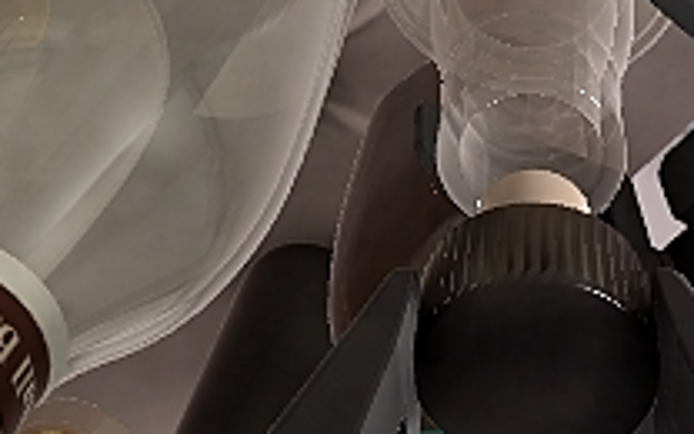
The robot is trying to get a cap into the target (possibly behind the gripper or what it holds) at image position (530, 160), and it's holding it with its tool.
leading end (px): (533, 211)
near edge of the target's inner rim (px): (530, 96)
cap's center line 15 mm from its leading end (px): (534, 293)
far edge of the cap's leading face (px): (533, 256)
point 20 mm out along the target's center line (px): (530, 250)
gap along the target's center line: 14.7 mm
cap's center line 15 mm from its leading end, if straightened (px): (533, 292)
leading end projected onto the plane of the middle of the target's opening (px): (533, 149)
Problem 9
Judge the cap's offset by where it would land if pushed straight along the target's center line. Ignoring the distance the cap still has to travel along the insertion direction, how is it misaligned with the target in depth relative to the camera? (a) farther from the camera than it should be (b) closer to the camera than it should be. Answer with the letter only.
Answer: b
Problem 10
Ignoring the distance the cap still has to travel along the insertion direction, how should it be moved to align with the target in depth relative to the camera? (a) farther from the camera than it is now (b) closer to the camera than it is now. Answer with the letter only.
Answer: a
